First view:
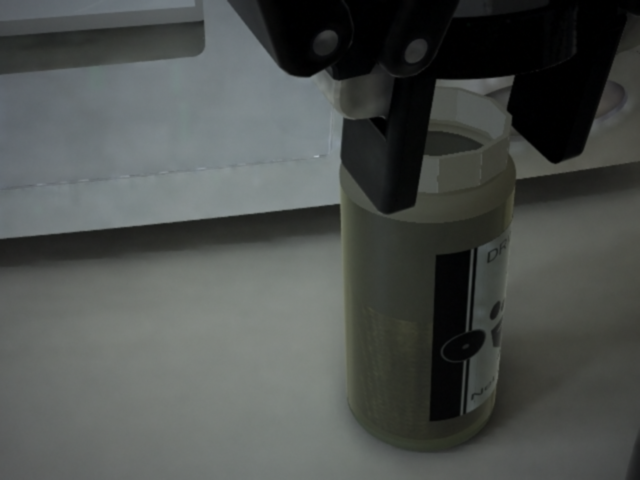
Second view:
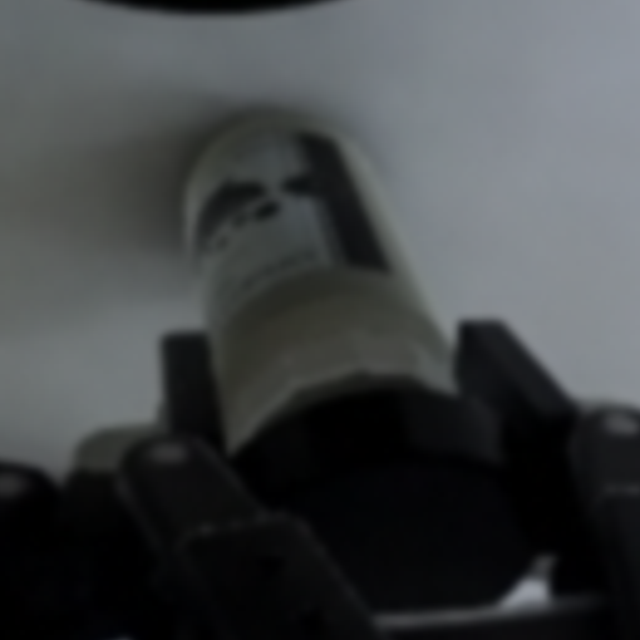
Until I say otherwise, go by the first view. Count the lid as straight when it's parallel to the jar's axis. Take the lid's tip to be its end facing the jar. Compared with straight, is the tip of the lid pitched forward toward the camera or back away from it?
The tip is pitched forward toward the camera.
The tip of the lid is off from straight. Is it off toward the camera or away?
toward
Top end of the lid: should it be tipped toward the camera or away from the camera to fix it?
toward
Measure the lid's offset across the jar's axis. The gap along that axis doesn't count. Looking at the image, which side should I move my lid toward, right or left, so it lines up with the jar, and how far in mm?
Left, 8.8 mm
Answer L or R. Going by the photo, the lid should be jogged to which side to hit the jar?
L
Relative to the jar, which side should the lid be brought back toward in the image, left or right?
Left
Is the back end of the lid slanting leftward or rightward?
It slants leftward.
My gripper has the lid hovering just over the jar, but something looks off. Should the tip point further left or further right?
Further left.
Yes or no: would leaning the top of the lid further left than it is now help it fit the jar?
no
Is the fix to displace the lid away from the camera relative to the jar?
Yes
